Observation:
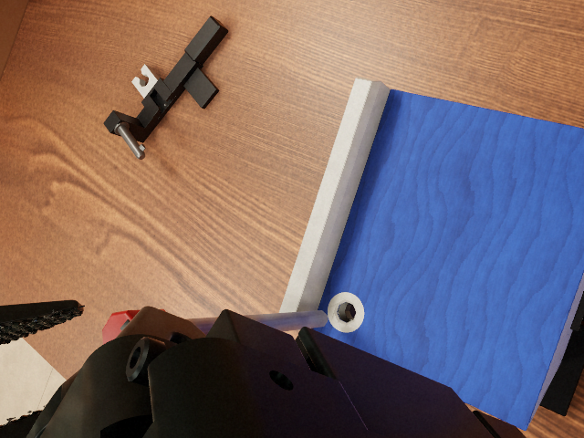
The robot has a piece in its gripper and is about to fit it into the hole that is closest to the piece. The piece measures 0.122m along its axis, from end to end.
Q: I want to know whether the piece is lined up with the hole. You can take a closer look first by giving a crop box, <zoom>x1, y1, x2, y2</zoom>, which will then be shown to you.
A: <zoom>270, 270, 370, 370</zoom>
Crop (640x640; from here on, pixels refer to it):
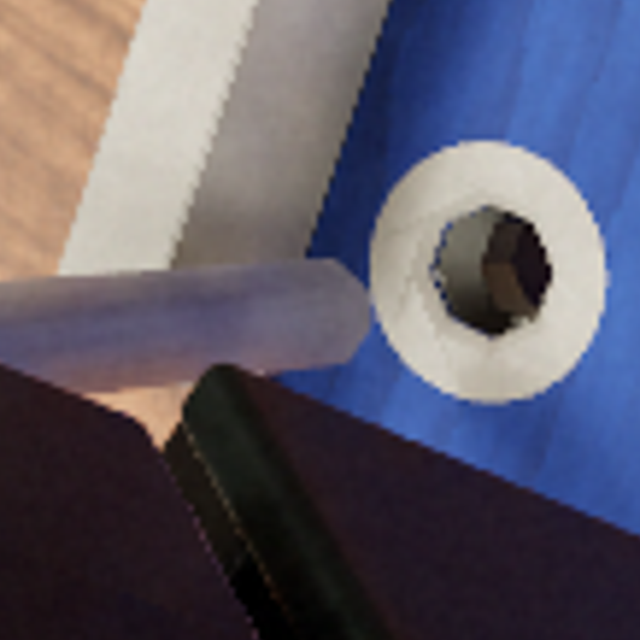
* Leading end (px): [352, 310]
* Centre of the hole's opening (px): [485, 271]
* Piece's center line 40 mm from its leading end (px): [65, 337]
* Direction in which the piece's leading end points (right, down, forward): [0.47, 0.12, 0.87]
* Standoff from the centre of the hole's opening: 10 mm
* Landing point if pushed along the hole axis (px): [411, 302]
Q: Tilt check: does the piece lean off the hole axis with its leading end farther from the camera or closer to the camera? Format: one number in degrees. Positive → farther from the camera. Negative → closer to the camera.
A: 1.0
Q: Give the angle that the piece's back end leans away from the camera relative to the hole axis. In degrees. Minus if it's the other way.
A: -1.0
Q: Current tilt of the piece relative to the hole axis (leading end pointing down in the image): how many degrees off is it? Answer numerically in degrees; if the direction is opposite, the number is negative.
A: 1.0
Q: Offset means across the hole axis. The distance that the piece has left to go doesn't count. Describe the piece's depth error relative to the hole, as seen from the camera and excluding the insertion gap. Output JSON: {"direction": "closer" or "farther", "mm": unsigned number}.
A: {"direction": "farther", "mm": 6}
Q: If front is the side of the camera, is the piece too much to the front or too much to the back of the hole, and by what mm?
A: Too much to the back, 6 mm.
